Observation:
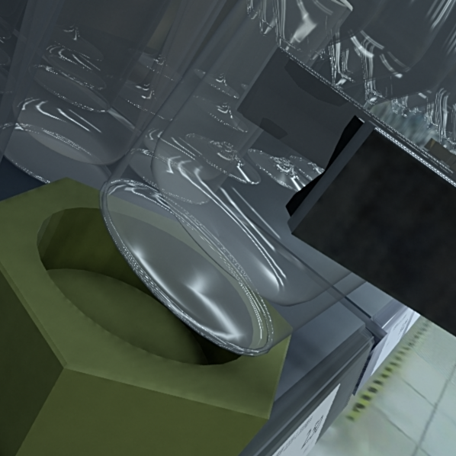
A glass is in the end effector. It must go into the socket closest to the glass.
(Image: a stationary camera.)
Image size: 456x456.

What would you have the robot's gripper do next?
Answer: Swing the glass's rear end 13.3° to the left and 4.3° nearer to the camera, pivoting on its bottom. Shift the glass 6.7 mm to the left and 1.6 mm further from the camera. Then guide it straight in.
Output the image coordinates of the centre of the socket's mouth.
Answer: (152, 277)
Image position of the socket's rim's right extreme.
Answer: (252, 338)
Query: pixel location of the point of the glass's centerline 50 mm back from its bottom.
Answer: (329, 129)
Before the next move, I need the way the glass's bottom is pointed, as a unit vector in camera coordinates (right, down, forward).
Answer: [-0.68, 0.64, 0.36]
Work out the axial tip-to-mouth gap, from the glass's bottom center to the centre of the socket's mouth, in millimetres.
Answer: 9.3 mm
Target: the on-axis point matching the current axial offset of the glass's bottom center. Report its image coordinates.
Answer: (167, 252)
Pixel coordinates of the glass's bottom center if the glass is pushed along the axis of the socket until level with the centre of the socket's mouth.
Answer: (171, 292)
